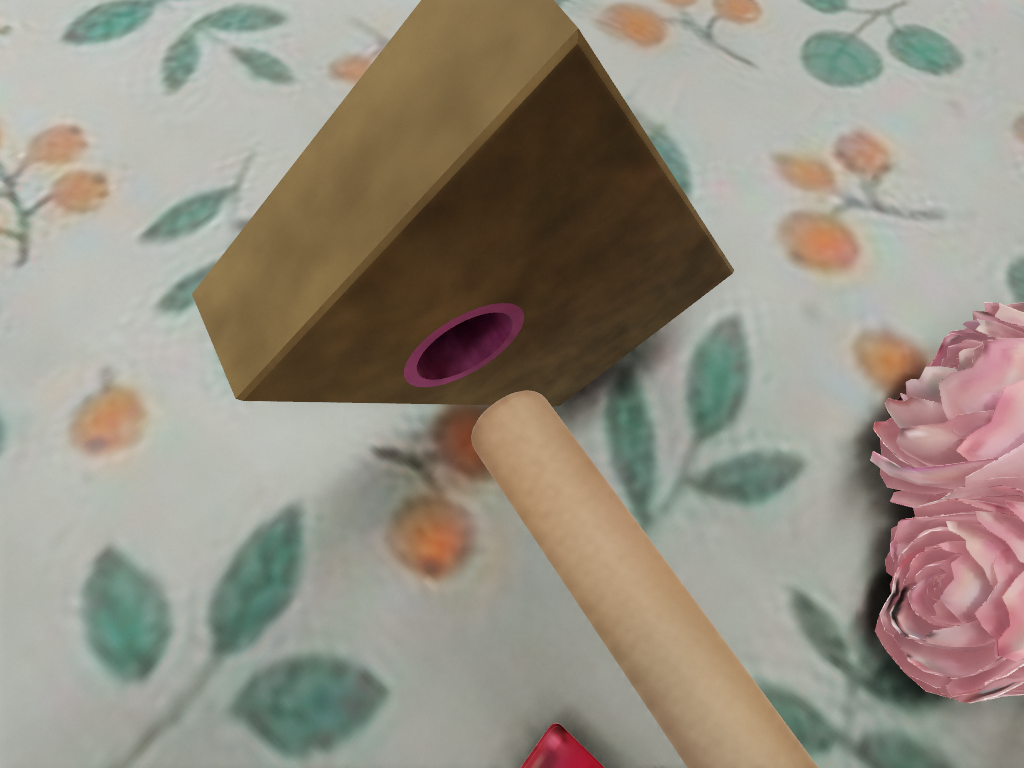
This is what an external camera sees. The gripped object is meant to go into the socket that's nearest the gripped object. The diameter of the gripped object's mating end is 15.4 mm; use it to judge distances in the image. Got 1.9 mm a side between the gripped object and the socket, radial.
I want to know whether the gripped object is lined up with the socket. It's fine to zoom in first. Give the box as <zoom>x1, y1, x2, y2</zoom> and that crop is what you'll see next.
<zoom>280, 230, 750, 700</zoom>
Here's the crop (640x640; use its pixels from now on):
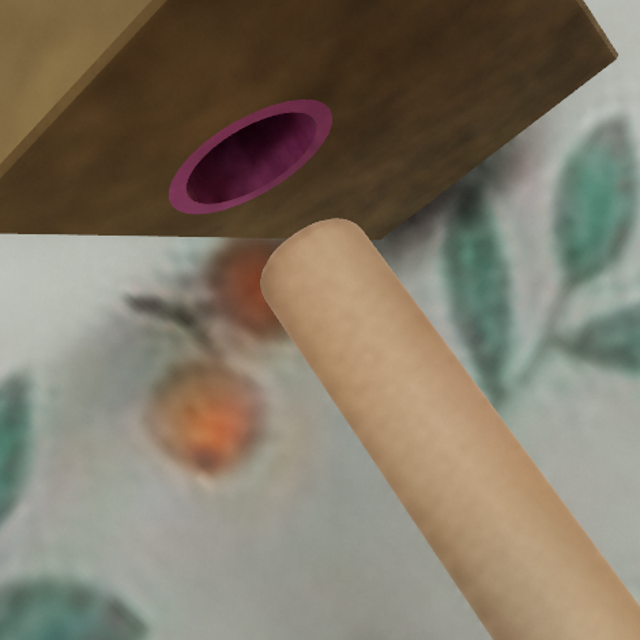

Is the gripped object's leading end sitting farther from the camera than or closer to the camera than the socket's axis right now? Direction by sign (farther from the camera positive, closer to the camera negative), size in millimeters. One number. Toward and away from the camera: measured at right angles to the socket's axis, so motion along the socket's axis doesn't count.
3.9

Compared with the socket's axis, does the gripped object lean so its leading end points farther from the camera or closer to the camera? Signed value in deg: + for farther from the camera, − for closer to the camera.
-1

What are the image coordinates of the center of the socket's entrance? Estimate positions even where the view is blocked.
[253, 160]

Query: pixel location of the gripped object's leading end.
[295, 238]

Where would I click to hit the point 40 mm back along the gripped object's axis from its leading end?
[486, 509]

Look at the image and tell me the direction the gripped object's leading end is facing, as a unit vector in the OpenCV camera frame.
[-0.56, -0.77, 0.29]

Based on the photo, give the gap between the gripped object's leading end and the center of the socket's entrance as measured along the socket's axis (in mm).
10.9 mm

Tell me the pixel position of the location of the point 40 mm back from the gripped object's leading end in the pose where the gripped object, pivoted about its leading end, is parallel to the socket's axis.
[465, 524]

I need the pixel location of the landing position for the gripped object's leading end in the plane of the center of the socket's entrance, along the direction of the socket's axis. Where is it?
[256, 172]
